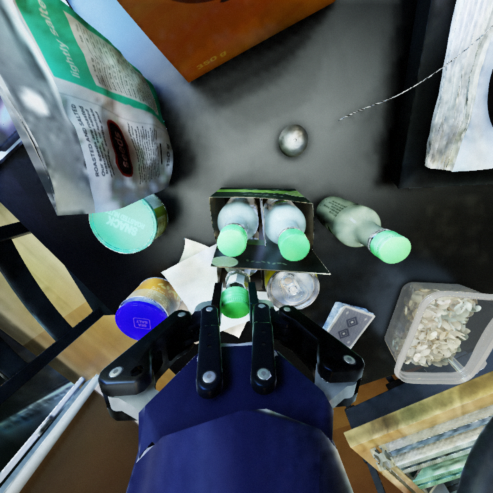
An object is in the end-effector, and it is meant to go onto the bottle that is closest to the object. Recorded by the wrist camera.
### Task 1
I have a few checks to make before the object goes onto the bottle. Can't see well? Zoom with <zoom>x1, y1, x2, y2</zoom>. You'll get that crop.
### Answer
<zoom>190, 260, 290, 360</zoom>
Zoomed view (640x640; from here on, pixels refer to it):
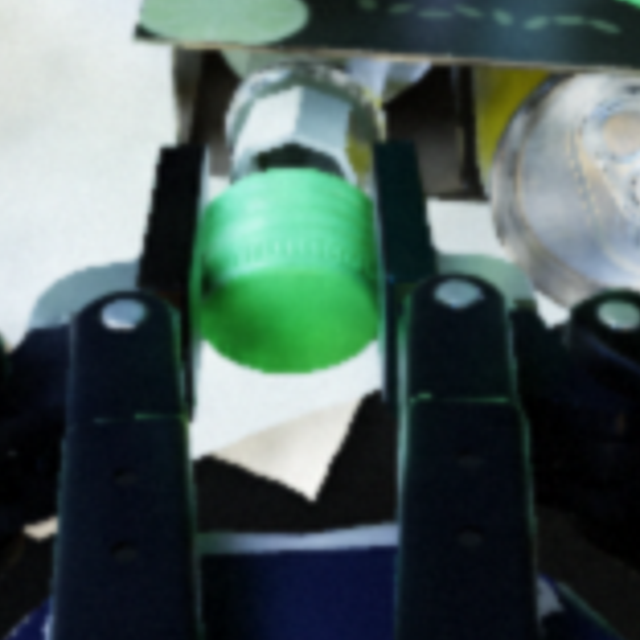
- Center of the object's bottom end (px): (290, 221)
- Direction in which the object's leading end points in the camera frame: [-0.05, -0.61, 0.79]
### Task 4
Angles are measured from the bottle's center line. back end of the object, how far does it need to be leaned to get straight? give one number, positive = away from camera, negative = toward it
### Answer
-15°
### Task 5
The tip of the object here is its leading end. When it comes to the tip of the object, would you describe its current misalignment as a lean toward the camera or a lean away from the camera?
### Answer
Toward
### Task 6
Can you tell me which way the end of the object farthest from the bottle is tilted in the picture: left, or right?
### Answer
Right
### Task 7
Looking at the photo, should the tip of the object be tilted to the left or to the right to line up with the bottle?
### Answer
To the right.
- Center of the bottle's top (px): (294, 192)
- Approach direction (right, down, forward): [0.05, -0.36, 0.93]
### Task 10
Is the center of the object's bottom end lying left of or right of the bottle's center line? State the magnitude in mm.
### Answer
Right, 0.1 mm
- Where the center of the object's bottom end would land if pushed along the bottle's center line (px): (295, 192)
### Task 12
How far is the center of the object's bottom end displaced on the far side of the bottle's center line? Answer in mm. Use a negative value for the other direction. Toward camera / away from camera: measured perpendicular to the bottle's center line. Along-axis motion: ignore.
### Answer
0.0
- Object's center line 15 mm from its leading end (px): (292, 311)
